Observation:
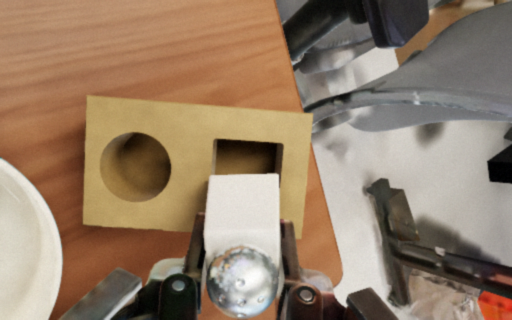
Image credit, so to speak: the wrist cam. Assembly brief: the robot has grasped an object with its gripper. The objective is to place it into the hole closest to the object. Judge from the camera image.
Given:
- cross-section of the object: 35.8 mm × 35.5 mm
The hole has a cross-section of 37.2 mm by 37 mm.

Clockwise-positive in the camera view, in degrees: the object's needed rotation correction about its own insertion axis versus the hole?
5.7°

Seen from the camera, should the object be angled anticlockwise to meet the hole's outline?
No

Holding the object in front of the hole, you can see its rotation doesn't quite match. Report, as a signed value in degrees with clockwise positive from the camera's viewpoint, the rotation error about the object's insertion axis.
-5.7 degrees

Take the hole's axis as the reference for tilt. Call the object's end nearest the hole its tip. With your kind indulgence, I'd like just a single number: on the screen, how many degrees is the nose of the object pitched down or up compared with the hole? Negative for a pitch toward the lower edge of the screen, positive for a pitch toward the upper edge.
+9.9°

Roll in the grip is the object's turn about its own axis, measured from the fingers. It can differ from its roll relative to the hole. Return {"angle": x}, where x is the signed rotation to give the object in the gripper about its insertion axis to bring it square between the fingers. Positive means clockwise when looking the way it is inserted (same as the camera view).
{"angle": 6.9}

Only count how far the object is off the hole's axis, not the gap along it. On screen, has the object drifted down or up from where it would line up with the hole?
Down

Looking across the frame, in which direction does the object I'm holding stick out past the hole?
To the left.

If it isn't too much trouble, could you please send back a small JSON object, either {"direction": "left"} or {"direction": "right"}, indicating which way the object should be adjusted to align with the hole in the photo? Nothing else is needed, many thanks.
{"direction": "right"}

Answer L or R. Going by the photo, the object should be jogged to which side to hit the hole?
R
